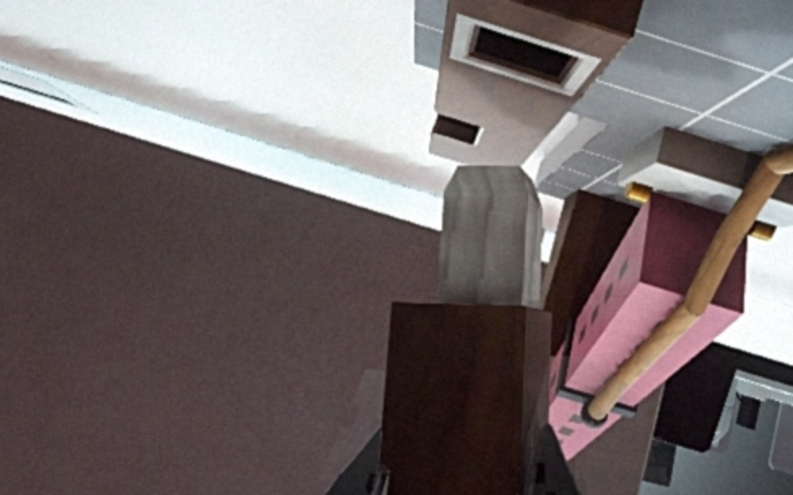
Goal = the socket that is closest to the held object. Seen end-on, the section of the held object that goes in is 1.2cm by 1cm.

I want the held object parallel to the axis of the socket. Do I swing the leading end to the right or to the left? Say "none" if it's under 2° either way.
right

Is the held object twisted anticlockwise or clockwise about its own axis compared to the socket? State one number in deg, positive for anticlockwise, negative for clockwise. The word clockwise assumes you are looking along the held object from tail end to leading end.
+17

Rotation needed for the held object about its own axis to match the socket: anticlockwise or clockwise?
clockwise

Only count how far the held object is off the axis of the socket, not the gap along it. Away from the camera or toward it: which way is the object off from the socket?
away

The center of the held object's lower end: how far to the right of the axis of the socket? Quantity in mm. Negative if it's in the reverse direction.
+1.3

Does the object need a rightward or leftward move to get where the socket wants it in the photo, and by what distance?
Leftward, 1.3 mm

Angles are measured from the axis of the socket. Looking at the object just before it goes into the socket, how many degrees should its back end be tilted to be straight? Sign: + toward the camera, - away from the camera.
-2°

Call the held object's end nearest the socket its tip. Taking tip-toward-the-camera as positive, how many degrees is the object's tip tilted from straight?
-2 degrees

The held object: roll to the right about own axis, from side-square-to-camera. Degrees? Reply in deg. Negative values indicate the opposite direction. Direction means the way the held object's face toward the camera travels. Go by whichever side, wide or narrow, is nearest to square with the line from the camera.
-12
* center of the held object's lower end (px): [496, 172]
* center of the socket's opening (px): [519, 58]
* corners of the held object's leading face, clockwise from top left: [452, 164], [523, 164], [537, 180], [472, 179]
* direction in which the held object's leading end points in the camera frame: [0.04, -0.96, 0.28]
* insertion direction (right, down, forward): [0.28, -0.92, 0.27]
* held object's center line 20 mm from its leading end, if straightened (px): [447, 335]
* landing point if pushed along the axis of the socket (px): [522, 88]
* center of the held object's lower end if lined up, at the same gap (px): [490, 152]
